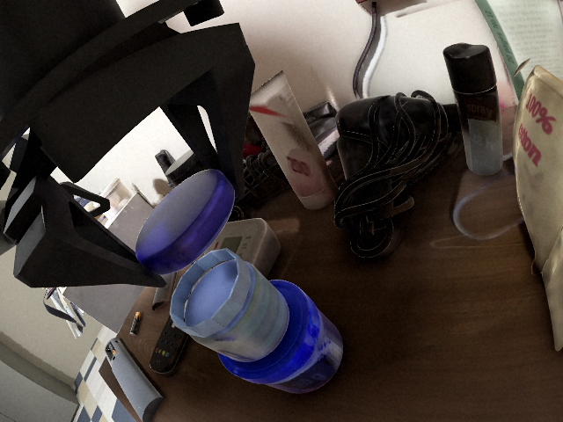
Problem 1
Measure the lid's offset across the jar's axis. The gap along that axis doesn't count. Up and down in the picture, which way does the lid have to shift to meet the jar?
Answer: Down
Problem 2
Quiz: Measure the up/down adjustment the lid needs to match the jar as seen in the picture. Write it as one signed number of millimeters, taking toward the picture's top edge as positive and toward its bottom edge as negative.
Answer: -19.2 mm
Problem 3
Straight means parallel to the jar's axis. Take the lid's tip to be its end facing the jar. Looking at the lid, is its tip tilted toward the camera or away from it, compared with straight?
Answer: away
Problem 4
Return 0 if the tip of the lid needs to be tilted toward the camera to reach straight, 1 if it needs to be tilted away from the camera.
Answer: 0
